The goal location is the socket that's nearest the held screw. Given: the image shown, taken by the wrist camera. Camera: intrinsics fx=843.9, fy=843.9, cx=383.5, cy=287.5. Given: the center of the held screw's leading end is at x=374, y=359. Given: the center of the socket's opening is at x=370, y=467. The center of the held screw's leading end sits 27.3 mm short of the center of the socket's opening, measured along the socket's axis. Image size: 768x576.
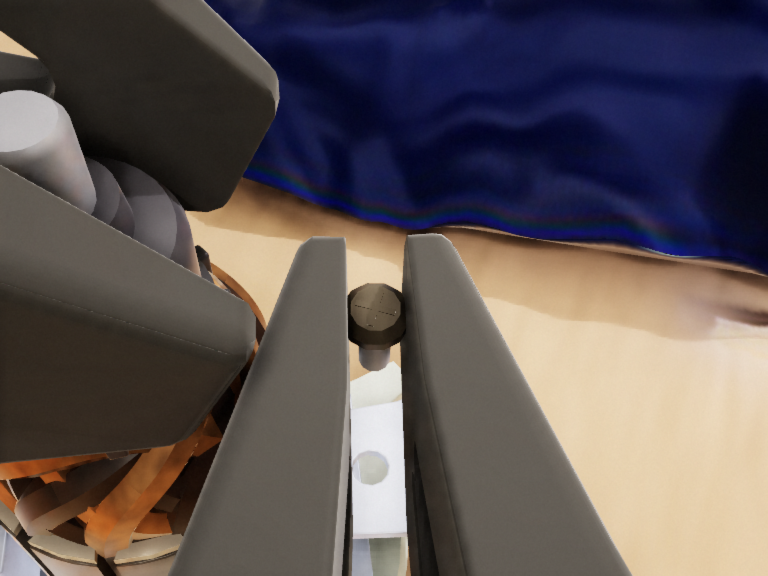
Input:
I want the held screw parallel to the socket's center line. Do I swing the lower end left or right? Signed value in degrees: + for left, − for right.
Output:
+1
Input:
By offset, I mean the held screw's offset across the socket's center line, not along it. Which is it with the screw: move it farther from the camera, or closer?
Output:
Move it farther from the camera, 1.7 mm.
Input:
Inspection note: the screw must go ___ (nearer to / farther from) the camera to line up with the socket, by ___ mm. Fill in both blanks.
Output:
Farther from, 1.7 mm
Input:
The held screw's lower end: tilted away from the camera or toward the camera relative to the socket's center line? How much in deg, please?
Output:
away, 7°
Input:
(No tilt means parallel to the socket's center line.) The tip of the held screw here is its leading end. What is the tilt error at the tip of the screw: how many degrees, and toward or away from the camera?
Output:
7° away from the camera
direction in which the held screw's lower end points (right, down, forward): [-0.02, 0.48, 0.88]
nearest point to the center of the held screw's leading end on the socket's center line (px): x=378, y=343
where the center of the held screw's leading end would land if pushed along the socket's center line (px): x=366, y=481
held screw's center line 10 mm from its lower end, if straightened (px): x=378, y=294
